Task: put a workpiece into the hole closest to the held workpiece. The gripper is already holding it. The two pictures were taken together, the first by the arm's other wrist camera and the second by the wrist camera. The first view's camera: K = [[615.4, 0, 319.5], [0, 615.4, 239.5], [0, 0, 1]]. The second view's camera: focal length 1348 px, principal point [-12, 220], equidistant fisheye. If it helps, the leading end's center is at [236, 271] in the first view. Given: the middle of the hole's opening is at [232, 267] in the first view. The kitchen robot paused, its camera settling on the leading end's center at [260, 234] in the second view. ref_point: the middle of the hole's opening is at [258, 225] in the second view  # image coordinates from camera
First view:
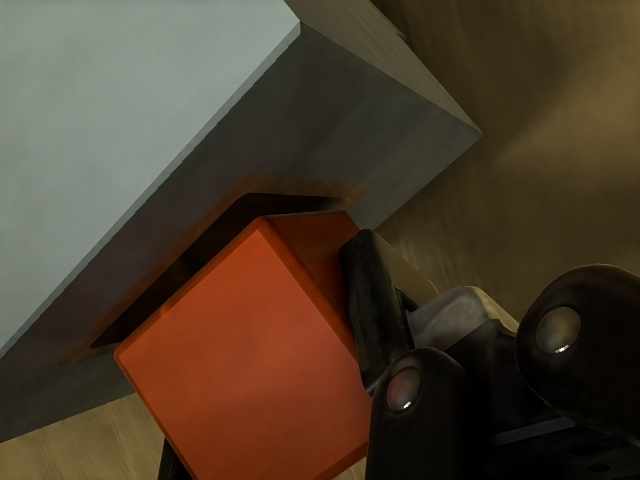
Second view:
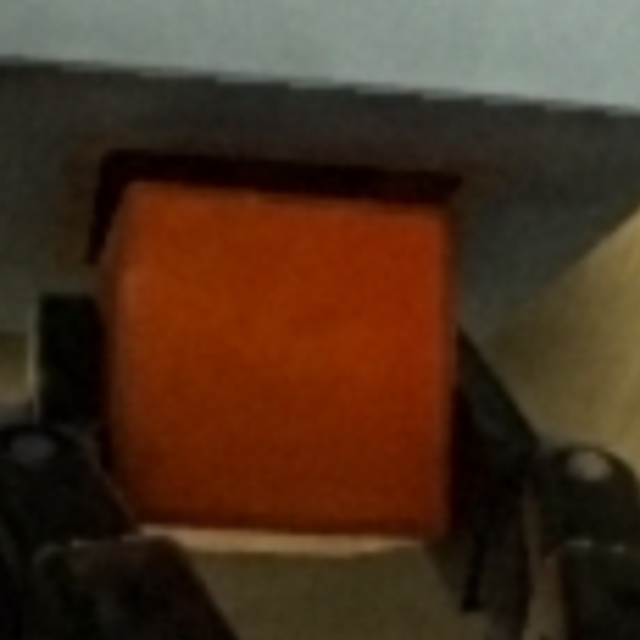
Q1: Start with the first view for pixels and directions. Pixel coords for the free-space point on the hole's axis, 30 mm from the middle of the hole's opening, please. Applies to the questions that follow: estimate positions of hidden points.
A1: [321, 397]
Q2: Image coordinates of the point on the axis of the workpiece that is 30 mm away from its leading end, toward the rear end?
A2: [329, 400]
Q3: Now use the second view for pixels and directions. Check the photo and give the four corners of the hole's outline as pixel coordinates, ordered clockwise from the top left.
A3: [103, 148], [469, 174], [376, 285], [83, 267]
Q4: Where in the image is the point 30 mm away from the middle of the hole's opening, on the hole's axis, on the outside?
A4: [254, 455]
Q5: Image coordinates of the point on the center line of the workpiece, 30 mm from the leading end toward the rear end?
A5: [250, 467]
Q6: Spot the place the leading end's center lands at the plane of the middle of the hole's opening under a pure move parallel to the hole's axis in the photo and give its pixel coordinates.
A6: [260, 225]
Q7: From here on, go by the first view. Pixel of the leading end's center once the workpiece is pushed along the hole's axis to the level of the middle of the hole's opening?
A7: [233, 266]
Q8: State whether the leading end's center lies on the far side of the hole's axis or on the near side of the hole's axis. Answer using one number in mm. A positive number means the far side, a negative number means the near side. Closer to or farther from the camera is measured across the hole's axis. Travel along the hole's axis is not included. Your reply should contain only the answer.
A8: -0.1
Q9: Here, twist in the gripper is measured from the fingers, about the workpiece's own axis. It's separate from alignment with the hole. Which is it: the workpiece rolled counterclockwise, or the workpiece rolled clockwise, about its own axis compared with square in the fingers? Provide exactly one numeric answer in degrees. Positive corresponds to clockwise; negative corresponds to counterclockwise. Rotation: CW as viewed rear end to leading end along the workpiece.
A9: 0.4
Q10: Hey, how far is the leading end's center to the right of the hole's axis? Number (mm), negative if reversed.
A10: 0.2
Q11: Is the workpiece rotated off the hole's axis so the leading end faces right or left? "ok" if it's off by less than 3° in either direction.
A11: ok
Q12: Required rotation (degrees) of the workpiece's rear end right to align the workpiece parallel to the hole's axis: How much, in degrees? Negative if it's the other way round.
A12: -1.3
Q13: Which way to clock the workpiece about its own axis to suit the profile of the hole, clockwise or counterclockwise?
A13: Counterclockwise
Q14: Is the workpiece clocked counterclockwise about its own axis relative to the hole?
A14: No
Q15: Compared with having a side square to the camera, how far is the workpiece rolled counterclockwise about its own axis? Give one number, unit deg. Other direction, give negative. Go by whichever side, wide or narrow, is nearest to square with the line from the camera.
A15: 27.5
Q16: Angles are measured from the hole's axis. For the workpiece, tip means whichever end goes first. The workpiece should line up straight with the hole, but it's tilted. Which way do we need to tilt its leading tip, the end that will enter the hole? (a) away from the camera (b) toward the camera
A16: a
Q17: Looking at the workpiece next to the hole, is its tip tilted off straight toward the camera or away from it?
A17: Its tip is tilted off toward the camera.
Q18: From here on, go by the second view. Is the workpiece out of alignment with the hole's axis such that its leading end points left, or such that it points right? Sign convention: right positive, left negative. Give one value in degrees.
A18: 1.2
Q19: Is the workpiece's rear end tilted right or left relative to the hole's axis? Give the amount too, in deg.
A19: Left, 1.2°
